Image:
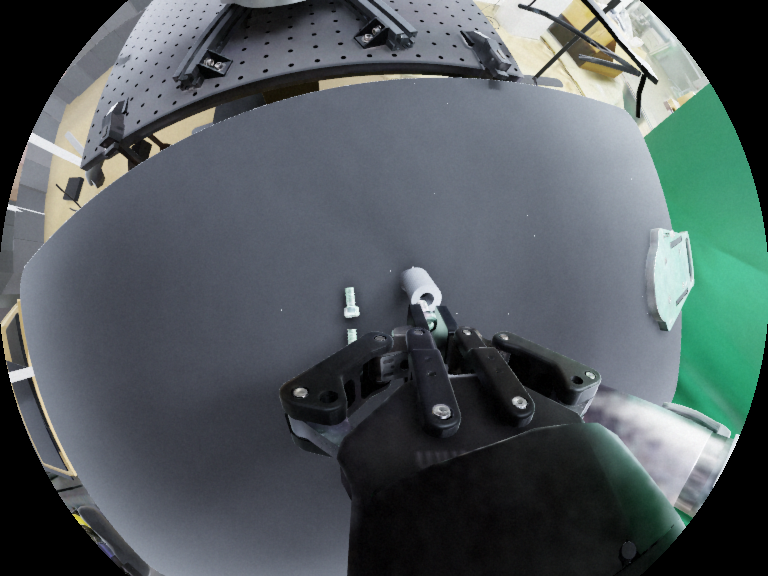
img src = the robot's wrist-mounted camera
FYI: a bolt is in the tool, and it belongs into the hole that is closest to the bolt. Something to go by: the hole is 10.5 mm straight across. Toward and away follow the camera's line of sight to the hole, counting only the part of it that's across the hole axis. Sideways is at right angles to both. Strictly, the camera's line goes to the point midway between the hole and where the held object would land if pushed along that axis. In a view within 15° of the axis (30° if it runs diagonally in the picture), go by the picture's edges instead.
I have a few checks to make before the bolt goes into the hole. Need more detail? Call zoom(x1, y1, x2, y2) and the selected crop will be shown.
zoom(360, 260, 460, 360)
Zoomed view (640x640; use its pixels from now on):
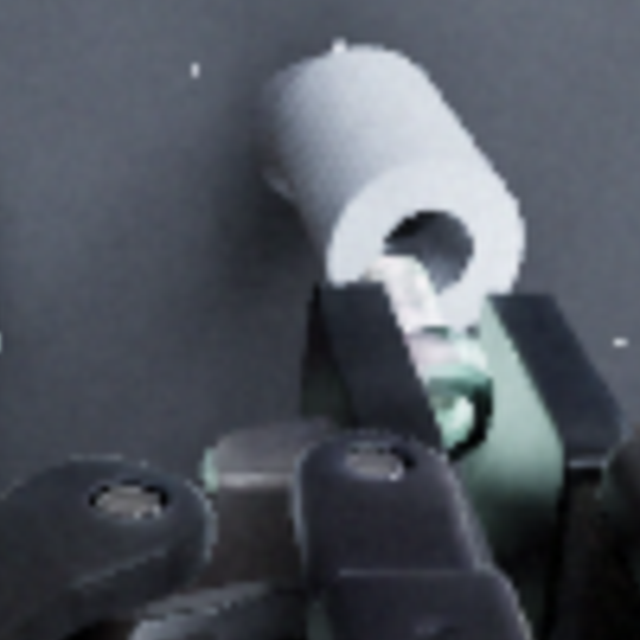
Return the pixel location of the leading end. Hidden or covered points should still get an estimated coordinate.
(392, 285)
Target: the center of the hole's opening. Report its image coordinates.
(426, 253)
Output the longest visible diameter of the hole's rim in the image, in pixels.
97 px
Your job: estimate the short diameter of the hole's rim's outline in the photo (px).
84 px
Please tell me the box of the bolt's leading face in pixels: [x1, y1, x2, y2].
[357, 255, 426, 314]
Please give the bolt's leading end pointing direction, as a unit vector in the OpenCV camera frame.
[-0.08, -0.49, 0.87]
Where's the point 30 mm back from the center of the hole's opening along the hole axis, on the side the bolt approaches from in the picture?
(504, 393)
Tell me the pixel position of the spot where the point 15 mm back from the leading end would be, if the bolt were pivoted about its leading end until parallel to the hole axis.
(426, 353)
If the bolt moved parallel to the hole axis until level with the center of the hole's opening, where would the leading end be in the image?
(385, 271)
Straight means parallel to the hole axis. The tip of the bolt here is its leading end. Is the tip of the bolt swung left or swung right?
It's swung right.
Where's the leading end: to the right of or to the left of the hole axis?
Left
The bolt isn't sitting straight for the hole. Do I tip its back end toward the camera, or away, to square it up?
Toward
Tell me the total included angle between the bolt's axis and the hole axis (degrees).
6 degrees
